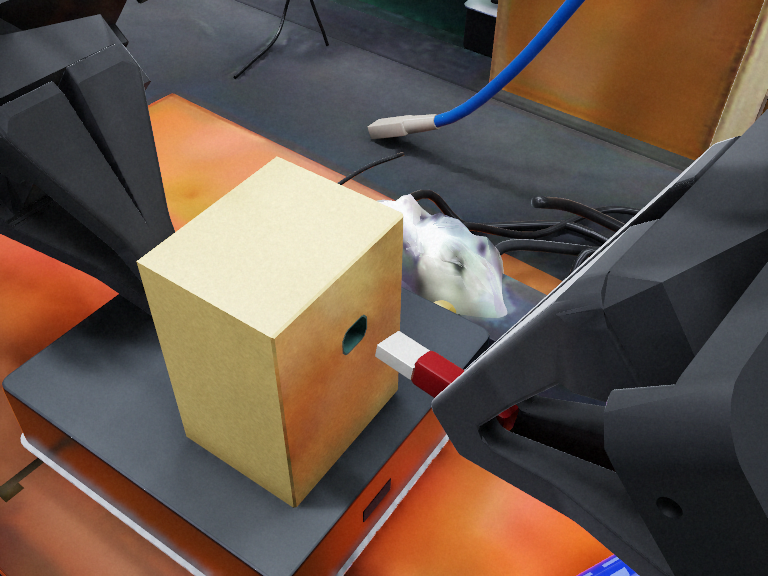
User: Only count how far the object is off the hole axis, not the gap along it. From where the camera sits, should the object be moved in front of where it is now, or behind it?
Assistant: behind

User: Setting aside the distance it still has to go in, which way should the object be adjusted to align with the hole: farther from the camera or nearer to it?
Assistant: Farther

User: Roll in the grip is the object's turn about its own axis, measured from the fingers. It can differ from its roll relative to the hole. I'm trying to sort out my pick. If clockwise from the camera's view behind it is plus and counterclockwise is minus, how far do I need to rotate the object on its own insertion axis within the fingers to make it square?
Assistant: -11°

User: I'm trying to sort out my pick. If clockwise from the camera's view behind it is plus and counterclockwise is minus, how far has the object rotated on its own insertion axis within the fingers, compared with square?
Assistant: 11°

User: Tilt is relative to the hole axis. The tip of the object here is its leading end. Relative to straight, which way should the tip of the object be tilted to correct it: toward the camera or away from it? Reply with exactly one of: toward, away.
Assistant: toward

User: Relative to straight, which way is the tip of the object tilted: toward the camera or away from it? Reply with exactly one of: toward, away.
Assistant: away

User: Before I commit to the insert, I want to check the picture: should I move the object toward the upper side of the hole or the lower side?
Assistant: Move it toward the lower side in the picture.

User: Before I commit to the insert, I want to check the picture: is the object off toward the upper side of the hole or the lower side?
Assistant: It's off toward the upper side in the picture.

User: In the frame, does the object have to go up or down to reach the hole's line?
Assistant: It has to go down in the frame.

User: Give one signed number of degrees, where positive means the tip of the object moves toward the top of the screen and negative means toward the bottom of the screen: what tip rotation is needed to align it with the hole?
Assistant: -5

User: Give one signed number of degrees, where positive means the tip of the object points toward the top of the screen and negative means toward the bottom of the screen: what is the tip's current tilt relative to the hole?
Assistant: 5

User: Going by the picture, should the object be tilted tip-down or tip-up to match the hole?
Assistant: tip-down
